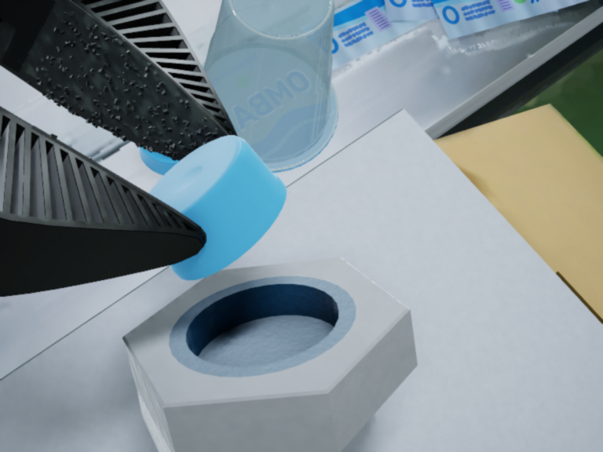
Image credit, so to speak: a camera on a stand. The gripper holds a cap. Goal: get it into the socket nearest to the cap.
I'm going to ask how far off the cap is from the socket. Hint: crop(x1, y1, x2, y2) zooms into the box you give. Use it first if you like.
crop(80, 90, 430, 440)
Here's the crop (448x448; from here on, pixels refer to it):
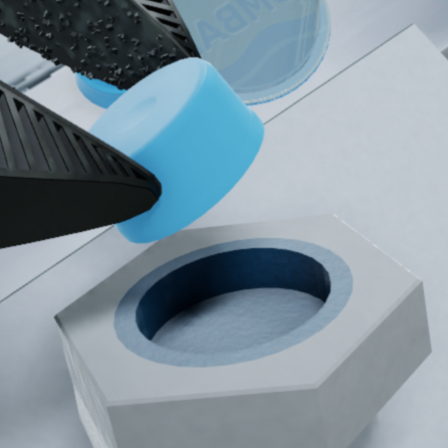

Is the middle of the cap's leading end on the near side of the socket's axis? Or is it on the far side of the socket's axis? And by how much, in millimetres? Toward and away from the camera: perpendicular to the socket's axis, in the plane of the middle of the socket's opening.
1 mm to the far side

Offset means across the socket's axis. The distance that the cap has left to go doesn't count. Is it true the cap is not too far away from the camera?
No

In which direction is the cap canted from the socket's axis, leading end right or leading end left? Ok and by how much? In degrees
27° right

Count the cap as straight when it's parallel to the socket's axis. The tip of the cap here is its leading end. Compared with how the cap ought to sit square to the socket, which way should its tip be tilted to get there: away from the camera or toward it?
Toward it

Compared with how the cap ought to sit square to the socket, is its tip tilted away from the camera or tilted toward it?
Away from the camera
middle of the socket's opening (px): [233, 296]
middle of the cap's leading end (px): [191, 176]
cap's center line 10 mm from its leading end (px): [158, 138]
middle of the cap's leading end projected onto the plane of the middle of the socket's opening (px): [218, 297]
